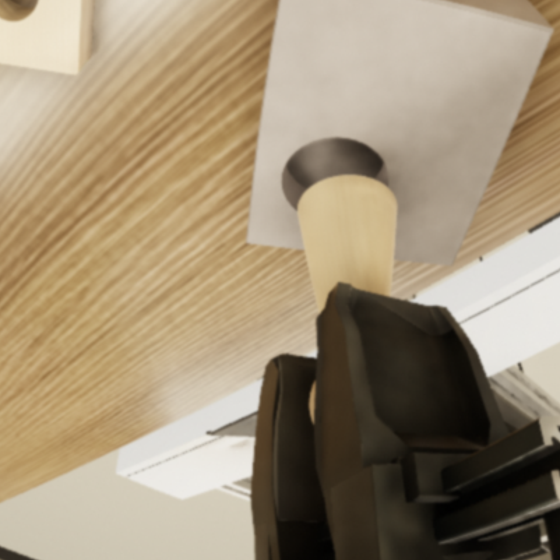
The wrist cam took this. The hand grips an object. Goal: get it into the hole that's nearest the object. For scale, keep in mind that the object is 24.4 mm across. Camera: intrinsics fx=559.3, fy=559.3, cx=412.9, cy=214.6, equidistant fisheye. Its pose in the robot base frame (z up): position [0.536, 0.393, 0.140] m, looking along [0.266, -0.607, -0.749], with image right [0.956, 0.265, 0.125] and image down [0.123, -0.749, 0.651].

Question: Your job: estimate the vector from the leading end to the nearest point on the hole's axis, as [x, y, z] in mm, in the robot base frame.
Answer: [-3.6, 4.0, 0.0]
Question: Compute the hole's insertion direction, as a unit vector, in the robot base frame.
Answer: [0.00, 0.00, -1.00]
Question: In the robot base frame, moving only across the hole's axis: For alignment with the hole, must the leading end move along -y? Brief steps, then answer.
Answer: Move right ≈ -2.7 mm, along [0.98, 0.22, 0.00]
Move farther from the camera ≈ -4.7 mm, along [0.22, -0.98, 0.00]
y: -2.7 × 0.22 + -4.7 × -0.98 = 4.0 mm
Answer: No
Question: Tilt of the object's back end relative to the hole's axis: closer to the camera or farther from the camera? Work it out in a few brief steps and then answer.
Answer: If it were straight, the object would be seen about 40° from end-on
It's seen about 49° from end-on
Its back end leans 49 - 40 = 9° farther from the camera, so its leading end points closer to the camera
Answer: Farther
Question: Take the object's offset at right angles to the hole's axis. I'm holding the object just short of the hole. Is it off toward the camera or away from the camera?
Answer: It's off away from the camera.
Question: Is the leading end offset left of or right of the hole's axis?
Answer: Right
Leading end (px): (347, 209)
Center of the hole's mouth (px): (335, 182)
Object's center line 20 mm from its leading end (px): (351, 277)
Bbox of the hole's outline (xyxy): [281, 137, 388, 223]
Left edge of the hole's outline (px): (281, 185)
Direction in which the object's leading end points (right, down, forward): [-0.12, -0.76, 0.64]
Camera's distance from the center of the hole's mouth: 13.7 cm
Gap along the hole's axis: 4.7 mm
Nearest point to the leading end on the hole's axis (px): (335, 194)
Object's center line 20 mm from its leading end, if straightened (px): (350, 268)
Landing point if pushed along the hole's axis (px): (346, 197)
